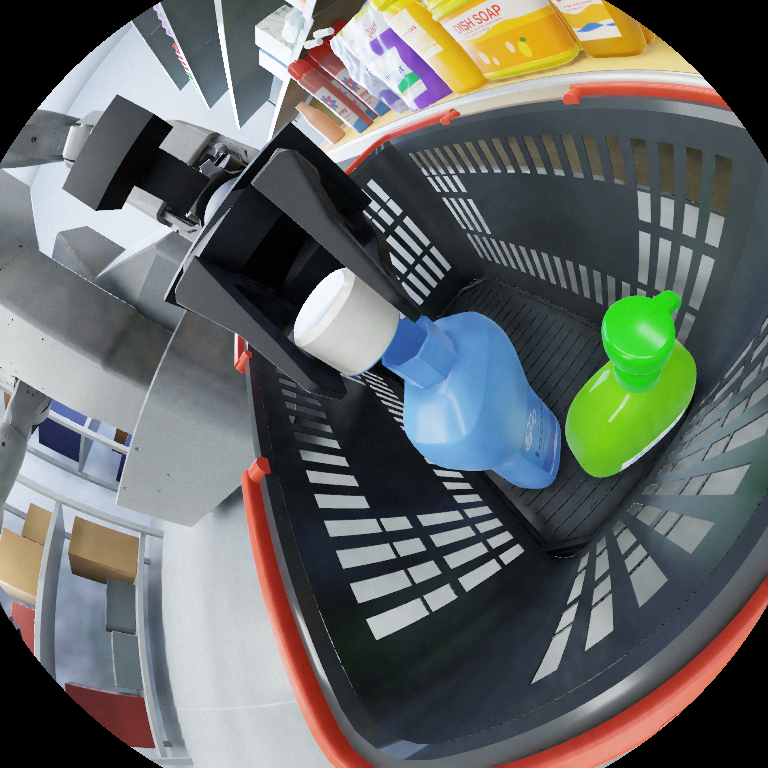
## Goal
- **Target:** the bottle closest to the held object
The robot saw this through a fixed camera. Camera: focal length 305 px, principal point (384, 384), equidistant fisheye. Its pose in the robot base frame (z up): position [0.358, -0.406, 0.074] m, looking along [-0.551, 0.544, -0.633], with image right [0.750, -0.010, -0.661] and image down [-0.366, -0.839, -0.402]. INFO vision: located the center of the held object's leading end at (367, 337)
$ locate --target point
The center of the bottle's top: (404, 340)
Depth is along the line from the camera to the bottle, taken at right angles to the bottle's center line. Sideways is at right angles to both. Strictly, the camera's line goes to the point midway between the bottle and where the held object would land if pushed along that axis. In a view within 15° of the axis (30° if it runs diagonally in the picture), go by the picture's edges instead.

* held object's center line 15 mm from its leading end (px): (334, 313)
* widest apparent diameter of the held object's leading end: 87 px
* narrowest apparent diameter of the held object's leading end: 42 px
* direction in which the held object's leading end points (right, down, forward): [0.68, 0.43, 0.59]
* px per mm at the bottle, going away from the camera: 1.7
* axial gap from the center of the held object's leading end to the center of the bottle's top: 13.9 mm
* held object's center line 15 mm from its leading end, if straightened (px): (334, 314)
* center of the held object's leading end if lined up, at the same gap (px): (378, 320)

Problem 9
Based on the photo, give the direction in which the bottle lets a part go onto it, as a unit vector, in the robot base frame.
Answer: [0.00, 0.00, -1.00]

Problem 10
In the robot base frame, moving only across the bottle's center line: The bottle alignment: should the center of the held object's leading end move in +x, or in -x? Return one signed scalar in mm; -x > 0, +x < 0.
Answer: -5.0

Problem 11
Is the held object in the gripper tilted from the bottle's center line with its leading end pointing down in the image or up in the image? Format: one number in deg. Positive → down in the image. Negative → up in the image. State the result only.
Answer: 0

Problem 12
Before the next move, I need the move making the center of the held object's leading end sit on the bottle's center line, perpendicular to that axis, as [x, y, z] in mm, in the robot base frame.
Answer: [5.0, 4.7, 0.0]

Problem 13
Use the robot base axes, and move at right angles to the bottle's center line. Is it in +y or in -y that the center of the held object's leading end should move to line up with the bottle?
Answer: +y

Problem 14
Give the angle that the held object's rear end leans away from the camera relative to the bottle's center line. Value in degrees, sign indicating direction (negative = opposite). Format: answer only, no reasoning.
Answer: 3

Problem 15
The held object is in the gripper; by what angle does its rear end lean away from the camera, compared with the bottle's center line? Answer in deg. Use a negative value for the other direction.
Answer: 3
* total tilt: 3°
